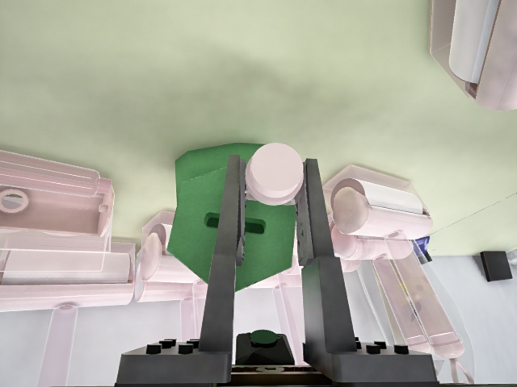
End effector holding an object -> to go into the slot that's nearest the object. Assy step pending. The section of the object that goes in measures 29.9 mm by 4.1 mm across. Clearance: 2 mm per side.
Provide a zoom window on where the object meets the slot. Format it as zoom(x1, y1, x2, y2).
zoom(170, 120, 370, 320)
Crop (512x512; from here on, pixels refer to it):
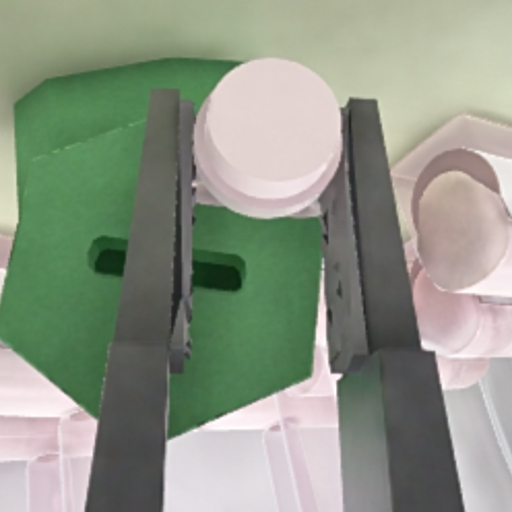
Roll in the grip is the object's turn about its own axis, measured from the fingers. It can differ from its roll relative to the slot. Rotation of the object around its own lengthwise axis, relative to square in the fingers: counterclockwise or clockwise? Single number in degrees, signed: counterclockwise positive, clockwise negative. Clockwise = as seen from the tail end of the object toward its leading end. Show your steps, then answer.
Across its leading end, its midline runs from [184, 194] to [308, 212]
Square in the fingers, that would run from [183, 201] to [308, 205]
So it's rolled about 7° clockwise
Answer: -7
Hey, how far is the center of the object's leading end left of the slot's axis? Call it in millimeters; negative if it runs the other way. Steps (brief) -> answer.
Leading end at [246, 203], slot at [167, 263]
Gap along the axis ≈ 17.1 mm
Pushed straight in, it lands at [239, 225]
Its miss has a component of 71.3 px right
Scale that way ≈ 4.7 px/mm
Offset = 71.3 / 4.7 = 15.2 mm
Answer: -15.2
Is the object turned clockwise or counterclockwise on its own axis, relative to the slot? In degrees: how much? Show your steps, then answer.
Across its leading end, its midline runs from [184, 194] to [308, 212]
Matched to the slot, that would run from [184, 194] to [308, 212]
So it's rolled about 0°
Answer: 0°
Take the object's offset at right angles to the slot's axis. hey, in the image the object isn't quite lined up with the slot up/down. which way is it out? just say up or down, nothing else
up
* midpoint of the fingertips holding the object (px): [259, 124]
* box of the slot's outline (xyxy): [87, 236, 246, 291]
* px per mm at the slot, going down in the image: 4.7
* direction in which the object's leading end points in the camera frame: [-0.07, 0.32, 0.94]
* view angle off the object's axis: 18°
